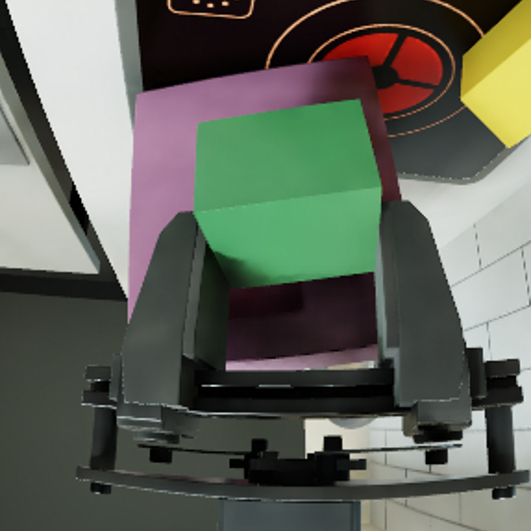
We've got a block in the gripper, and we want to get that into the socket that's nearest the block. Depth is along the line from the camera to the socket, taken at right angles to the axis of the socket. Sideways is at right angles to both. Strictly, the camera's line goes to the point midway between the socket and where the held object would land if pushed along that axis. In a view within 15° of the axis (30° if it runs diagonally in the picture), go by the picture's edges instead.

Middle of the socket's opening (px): (230, 270)
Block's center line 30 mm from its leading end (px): (285, 170)
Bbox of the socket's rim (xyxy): [164, 216, 304, 325]
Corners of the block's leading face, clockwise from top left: (230, 209), (360, 191), (376, 271), (232, 289)
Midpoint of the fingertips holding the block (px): (297, 226)
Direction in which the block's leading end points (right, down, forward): [0.13, 0.52, 0.84]
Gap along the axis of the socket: 15.5 mm
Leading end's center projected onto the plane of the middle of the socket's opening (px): (304, 256)
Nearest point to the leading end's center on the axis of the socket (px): (217, 254)
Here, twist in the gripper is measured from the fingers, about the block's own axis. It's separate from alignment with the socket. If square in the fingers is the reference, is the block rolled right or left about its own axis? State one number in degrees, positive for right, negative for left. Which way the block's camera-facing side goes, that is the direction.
6
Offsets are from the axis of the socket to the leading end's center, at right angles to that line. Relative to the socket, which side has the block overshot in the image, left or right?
Right
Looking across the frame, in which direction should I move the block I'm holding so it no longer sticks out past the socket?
To the left.
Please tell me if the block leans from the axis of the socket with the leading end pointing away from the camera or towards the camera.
Towards
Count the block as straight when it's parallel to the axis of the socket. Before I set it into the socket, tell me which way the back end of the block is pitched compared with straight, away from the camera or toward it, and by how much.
Away from the camera by 10°
